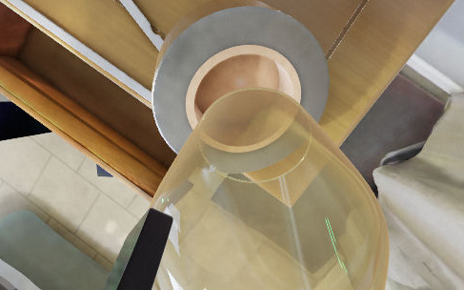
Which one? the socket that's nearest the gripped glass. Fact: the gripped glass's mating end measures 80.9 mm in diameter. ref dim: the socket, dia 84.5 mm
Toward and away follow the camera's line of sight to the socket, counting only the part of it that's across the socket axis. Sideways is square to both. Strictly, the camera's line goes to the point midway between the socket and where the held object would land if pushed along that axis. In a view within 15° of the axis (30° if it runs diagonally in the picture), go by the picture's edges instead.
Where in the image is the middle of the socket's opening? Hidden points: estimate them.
[245, 104]

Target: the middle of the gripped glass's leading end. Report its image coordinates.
[254, 139]

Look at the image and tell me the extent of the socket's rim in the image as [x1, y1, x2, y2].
[194, 54, 293, 146]

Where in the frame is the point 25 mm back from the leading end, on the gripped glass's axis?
[256, 166]

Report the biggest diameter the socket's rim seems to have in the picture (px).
102

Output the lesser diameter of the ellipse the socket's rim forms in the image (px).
89

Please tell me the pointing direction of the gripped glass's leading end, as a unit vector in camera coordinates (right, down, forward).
[0.01, -0.55, 0.84]

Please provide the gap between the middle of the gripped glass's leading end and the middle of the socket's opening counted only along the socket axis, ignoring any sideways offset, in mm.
67

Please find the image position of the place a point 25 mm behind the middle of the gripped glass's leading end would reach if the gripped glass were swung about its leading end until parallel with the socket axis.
[266, 165]

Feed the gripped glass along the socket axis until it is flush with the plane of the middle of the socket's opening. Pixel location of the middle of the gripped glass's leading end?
[234, 94]

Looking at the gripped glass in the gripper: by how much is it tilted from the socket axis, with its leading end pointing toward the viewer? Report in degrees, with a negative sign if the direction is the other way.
-5

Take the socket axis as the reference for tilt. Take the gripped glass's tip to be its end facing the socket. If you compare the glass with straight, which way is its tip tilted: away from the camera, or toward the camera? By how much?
Away from the camera, 5 degrees

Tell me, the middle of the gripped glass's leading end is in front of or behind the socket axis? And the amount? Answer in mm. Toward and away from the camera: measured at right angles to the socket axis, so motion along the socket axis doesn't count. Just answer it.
13 mm in front

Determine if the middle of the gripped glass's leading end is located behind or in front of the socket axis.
in front
